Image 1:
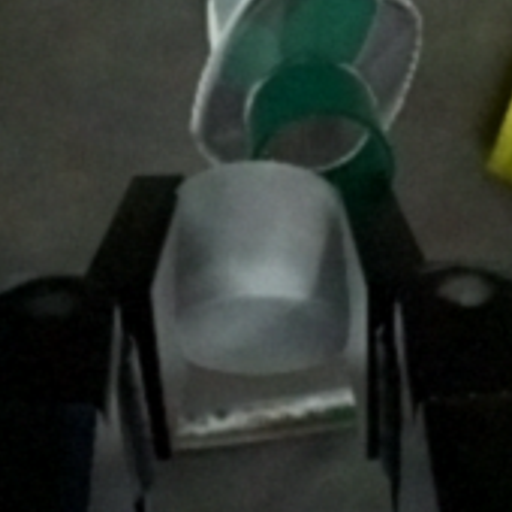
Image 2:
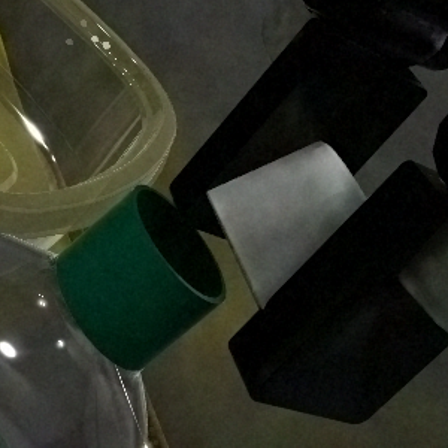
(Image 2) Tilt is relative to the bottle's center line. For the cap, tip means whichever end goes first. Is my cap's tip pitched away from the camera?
No.
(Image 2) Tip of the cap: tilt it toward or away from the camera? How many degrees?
Away, 18°
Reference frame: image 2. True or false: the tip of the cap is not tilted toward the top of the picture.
False
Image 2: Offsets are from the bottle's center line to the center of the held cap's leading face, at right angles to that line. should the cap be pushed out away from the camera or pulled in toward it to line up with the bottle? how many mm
pushed out away from the camera, 4 mm
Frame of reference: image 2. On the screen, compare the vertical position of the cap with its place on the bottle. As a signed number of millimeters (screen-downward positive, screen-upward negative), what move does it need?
-8 mm
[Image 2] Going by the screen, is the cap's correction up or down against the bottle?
The correction is up on the screen.
